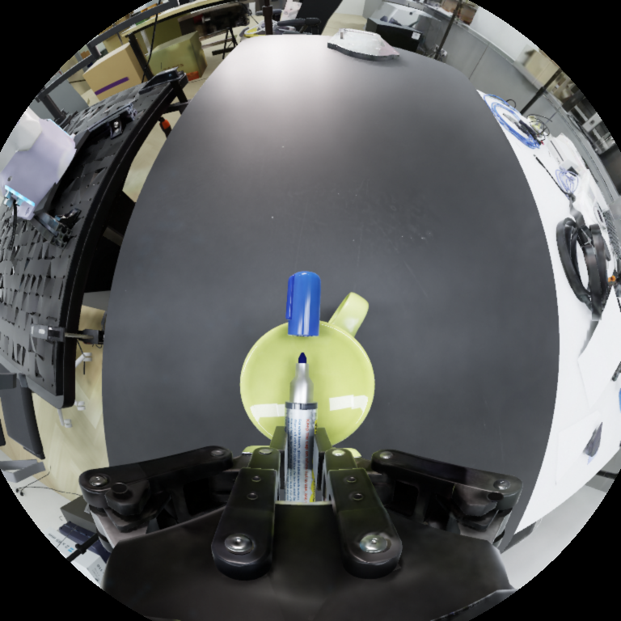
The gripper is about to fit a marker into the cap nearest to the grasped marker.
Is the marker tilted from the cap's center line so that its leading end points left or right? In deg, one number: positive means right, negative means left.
-1
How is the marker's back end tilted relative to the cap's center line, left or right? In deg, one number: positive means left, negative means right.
-1
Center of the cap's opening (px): [303, 335]
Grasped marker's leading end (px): [302, 352]
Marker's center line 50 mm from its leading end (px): [300, 440]
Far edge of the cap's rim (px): [303, 336]
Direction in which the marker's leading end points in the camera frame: [0.02, -0.96, 0.26]
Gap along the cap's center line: 9.2 mm
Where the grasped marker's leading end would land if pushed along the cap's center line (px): [303, 335]
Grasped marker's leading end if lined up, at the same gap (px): [302, 352]
